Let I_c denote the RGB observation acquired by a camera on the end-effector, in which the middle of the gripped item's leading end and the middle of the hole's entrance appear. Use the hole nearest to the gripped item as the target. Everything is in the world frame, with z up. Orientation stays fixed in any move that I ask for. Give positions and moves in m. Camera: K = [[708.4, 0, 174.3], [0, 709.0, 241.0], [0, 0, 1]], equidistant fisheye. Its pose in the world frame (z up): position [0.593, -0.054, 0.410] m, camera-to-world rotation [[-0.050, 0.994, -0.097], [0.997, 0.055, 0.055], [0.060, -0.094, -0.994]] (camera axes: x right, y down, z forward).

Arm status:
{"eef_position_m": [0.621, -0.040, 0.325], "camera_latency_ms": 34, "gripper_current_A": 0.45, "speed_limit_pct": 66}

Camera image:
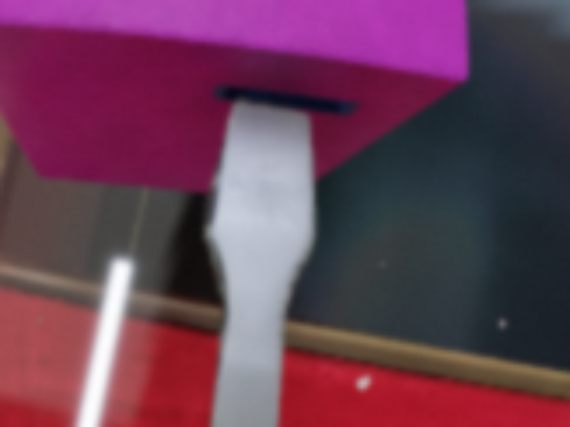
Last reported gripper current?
0.45 A
